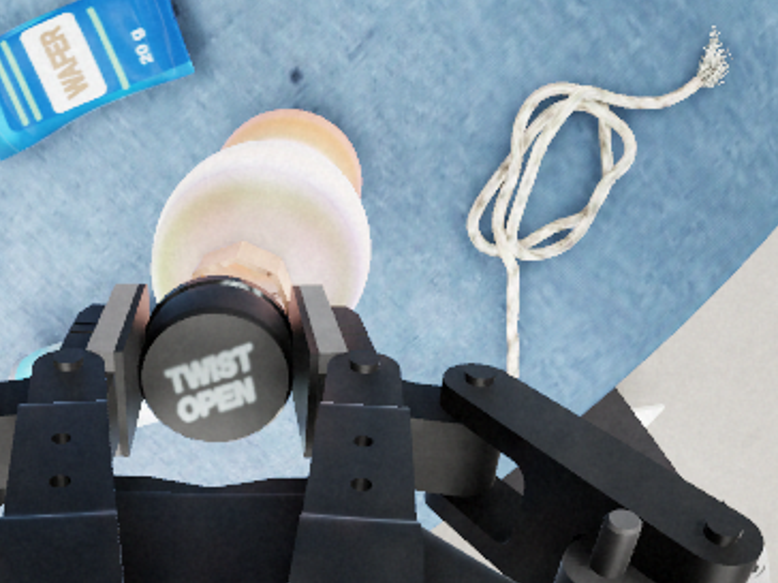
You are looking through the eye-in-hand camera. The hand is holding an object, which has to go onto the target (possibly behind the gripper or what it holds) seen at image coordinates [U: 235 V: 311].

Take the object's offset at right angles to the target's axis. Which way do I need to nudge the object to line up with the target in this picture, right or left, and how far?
Right, 1.1 mm

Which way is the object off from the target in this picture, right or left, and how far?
Left, 1.1 mm

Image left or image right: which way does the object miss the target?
Image left

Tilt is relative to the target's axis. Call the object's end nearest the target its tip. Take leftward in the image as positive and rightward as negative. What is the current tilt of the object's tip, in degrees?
7.2°

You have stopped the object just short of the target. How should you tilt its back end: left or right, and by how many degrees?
Left, 7.2°

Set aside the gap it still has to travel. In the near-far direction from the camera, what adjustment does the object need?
Move it nearer the camera.

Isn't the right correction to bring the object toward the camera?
Yes
